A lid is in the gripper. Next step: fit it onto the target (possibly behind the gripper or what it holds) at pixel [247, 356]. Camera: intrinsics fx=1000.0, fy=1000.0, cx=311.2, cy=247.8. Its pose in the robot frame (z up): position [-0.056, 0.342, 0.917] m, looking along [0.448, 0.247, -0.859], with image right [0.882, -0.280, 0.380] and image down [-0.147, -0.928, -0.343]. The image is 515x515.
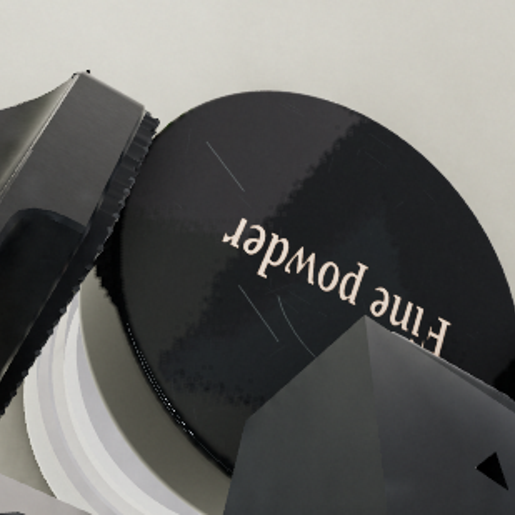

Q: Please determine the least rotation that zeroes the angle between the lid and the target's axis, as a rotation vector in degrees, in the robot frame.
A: [4, -9, 0]

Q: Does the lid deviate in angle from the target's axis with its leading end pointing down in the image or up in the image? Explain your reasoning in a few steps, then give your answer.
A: Leading end at (290, 326)
10 mm back along its center line: (333, 292)
If it were straight, that would be at (323, 301)
The difference has a component of 10.2 px up in the image
At about 8.53 px/mm, that's 10.2 / 8.53 = 1.2 mm
Its rear end leans asin(1.2 / 10) = 7° that way, so its leading end points down in the image
Answer: down

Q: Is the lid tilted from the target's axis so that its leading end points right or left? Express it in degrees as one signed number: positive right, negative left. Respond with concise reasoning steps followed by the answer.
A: Leading end at (290, 326)
10 mm back along its center line: (333, 292)
If it were straight, that would be at (323, 301)
The difference has a component of 11.0 px right
At about 8.35 px/mm, that's 11.0 / 8.35 = 1.3 mm
Its rear end leans asin(1.3 / 10) = 7° that way, so its leading end points left
Answer: -7

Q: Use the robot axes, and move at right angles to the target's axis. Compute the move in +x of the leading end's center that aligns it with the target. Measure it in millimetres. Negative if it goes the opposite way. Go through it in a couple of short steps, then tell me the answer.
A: Move right ≈ 0.0 mm, along [0.95, -0.30, 0.00]
Move down in the image ≈ -0.4 mm, along [-0.30, -0.95, 0.00]
x: 0.0 × 0.95 + -0.4 × -0.3 = 0.1 mm
Answer: +0.1

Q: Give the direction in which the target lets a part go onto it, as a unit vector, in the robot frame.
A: [0.00, 0.00, -1.00]

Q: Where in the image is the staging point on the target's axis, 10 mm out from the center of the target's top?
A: (273, 336)

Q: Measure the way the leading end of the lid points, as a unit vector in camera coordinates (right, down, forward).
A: [-0.50, 0.43, 0.75]

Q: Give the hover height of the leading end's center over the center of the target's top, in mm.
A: 16.0
